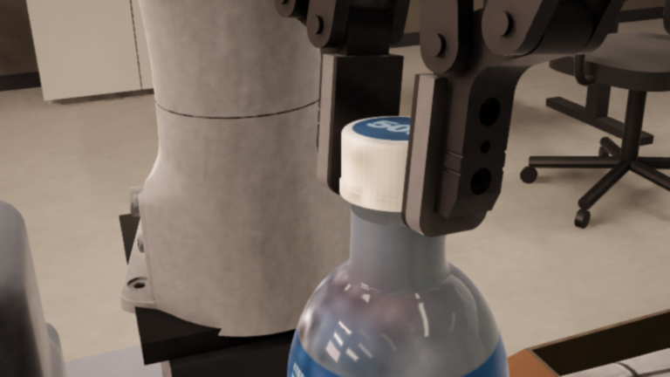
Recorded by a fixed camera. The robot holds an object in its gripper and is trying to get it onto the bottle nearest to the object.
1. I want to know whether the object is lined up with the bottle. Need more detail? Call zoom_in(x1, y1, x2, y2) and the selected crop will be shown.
zoom_in(310, 90, 500, 280)
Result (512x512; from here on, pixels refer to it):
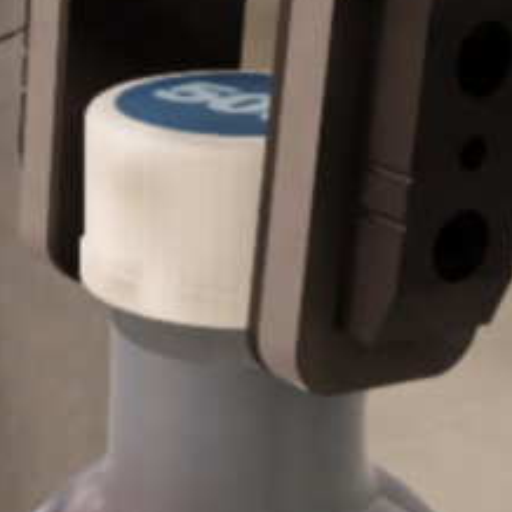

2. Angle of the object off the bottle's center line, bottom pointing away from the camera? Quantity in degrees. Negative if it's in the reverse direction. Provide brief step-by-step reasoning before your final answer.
If it were straight, the object would be seen about 67° from end-on
It's seen about 71° from end-on
Its upper end leans 71 - 67 = 4° further from the camera, so its bottom points nearer to the camera
So: -4

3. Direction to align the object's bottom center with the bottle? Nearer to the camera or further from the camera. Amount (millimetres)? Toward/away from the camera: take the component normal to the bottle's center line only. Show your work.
Bottom at x=241, y=274, bottle at x=238, y=311
Gap along the axis ≈ 3.7 mm
Pushed straight on, it lands at x=240, y=309
Its miss has a component of 1.5 px further from the camera
Scale that way ≈ 4.2 px/mm
Offset = 1.5 / 4.2 = 0.4 mm
So: Nearer, 0.4 mm

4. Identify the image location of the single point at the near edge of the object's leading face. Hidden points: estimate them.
x=240, y=330

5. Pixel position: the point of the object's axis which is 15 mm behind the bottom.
x=244, y=124

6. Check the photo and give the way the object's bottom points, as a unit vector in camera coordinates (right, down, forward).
[0.00, 0.95, 0.32]
